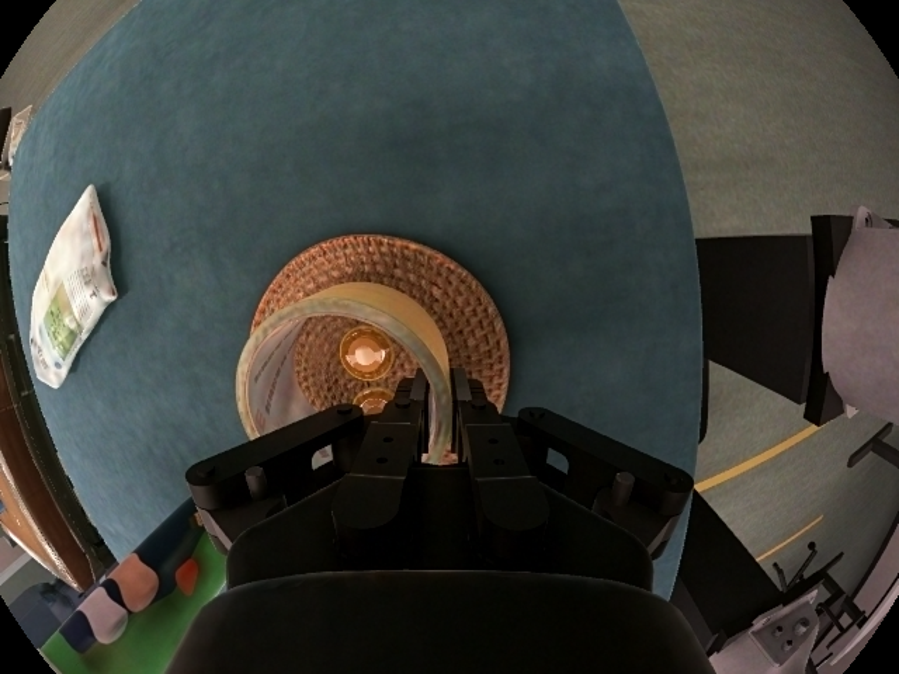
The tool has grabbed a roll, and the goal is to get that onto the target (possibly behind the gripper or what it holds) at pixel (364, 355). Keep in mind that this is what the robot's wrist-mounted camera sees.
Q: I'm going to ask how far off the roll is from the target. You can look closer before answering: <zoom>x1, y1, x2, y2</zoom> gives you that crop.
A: <zoom>210, 260, 490, 540</zoom>
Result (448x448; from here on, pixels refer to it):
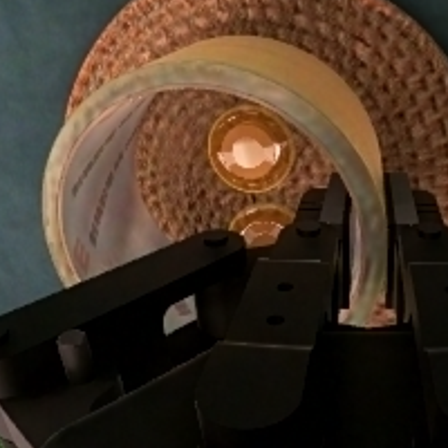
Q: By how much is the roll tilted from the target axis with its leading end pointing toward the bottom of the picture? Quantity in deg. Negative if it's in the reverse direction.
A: -3
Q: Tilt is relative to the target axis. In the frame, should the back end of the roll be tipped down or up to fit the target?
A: up
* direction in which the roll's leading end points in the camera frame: [-0.03, -0.26, 0.97]
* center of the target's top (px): [247, 152]
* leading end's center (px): [244, 173]
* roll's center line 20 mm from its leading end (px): [230, 196]
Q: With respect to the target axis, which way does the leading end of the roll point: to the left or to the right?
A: left
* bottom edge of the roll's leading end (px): [255, 291]
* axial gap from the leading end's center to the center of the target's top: 5.0 mm
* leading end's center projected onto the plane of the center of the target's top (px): [248, 168]
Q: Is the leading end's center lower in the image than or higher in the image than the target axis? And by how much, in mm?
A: 5.7 mm lower
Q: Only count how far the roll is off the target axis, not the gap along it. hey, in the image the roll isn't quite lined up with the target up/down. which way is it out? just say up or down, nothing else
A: down
